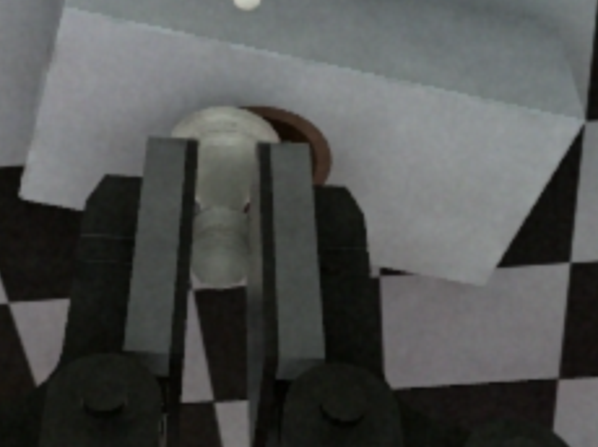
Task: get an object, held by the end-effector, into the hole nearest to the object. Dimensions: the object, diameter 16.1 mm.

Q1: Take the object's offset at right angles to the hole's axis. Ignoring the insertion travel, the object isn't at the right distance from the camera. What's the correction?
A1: Move it farther from the camera.

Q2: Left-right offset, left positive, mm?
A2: 4.6 mm
